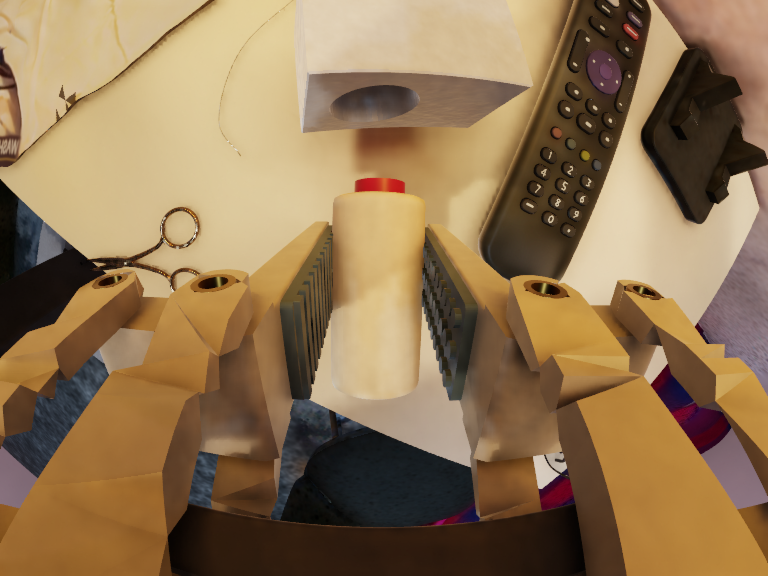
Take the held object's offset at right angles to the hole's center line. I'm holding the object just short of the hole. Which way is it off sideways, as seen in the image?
Left.
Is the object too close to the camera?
Yes.
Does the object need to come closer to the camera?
No.
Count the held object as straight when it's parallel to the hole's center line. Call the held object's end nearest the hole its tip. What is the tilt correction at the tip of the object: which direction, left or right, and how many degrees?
Left, 9°
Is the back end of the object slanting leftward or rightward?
It slants leftward.
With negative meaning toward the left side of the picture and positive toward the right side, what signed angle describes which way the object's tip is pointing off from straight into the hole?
+9°
